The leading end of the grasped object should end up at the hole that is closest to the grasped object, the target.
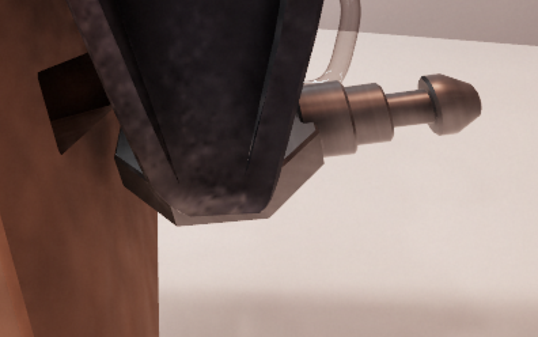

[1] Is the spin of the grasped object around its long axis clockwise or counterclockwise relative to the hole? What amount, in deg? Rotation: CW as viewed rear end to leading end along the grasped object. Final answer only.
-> 25.0 degrees counterclockwise
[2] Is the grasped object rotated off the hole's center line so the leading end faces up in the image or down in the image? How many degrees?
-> 6.1 degrees up
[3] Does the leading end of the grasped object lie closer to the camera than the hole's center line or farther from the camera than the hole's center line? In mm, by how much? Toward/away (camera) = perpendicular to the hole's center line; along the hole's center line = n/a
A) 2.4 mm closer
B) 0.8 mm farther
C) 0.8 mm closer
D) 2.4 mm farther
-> D
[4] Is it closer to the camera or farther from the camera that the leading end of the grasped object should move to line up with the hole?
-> Closer
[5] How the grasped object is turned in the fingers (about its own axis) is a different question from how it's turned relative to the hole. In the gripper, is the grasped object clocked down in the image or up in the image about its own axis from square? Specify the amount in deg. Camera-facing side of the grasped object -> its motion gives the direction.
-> 24.4 degrees down
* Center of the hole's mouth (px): (86, 90)
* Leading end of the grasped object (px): (123, 145)
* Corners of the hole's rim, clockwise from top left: (36, 72), (103, 46), (120, 102), (60, 156)
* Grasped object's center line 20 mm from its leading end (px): (303, 121)
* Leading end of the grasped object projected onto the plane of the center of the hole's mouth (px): (107, 149)
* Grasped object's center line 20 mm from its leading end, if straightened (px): (298, 101)
